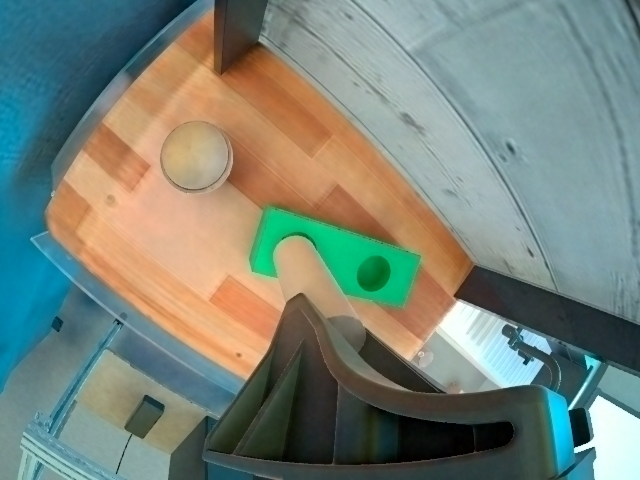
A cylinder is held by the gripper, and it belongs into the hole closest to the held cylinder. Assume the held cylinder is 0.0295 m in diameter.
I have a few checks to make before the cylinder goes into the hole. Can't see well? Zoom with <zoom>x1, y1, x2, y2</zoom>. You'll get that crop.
<zoom>230, 200, 350, 320</zoom>
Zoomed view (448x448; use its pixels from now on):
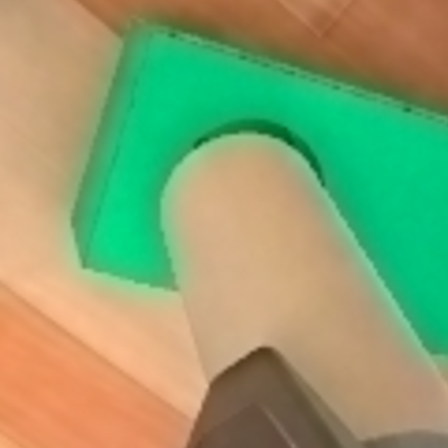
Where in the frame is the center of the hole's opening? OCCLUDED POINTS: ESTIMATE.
(249, 196)
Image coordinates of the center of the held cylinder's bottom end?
(241, 209)
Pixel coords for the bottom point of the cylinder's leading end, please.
(239, 280)
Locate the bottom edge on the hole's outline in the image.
(250, 272)
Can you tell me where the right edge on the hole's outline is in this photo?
(325, 192)
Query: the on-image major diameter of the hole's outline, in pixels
157 px
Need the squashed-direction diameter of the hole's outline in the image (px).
149 px
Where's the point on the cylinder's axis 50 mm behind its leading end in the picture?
(305, 353)
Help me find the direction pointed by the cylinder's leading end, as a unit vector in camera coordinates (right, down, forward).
[-0.26, -0.37, 0.89]
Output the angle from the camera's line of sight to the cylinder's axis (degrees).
27 degrees
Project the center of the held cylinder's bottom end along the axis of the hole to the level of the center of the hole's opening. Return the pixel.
(229, 195)
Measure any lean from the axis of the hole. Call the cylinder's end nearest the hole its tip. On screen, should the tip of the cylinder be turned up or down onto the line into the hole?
down
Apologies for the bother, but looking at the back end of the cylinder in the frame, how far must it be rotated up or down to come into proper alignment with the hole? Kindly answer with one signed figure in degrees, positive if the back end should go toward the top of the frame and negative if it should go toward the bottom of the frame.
+12°
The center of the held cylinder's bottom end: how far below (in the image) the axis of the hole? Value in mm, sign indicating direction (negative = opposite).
0
